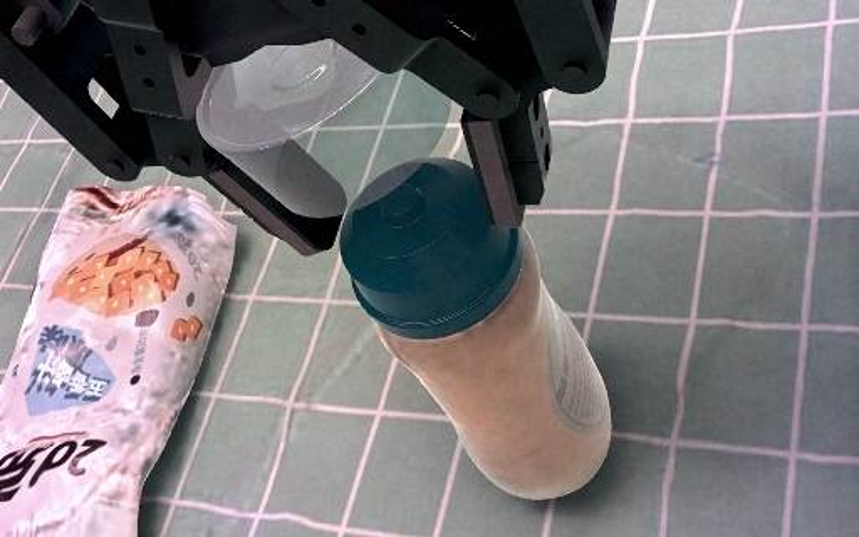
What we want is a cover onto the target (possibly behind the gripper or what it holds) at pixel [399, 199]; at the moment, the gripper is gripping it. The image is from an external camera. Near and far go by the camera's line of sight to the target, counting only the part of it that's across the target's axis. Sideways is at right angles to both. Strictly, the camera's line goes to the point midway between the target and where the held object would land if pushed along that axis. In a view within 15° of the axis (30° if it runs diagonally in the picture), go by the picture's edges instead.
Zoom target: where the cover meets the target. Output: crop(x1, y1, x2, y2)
crop(230, 20, 530, 320)
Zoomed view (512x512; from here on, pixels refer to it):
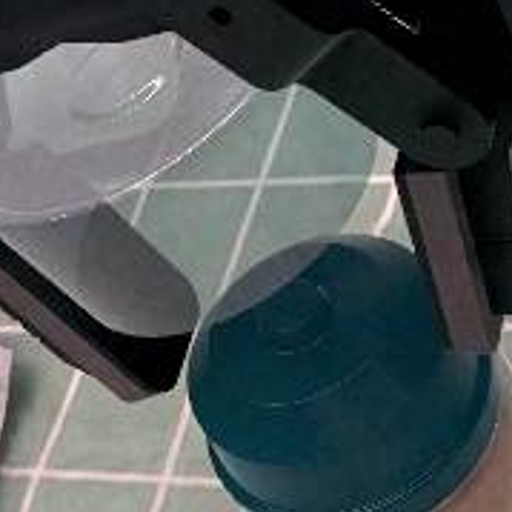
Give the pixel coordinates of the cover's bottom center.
(221, 198)
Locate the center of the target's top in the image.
(288, 305)
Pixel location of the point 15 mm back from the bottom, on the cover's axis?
(164, 122)
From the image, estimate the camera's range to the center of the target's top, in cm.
25.6 cm
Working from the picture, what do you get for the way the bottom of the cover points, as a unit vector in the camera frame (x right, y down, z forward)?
[0.46, 0.58, 0.68]
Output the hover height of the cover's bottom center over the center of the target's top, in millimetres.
24.8
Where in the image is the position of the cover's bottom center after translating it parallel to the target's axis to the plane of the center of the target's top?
(288, 303)
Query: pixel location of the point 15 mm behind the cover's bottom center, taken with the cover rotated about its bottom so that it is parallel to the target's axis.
(175, 126)
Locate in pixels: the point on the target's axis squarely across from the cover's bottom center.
(221, 200)
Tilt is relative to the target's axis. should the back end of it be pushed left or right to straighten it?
right
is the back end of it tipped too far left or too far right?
left
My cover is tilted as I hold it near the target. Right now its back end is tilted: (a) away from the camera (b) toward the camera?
a
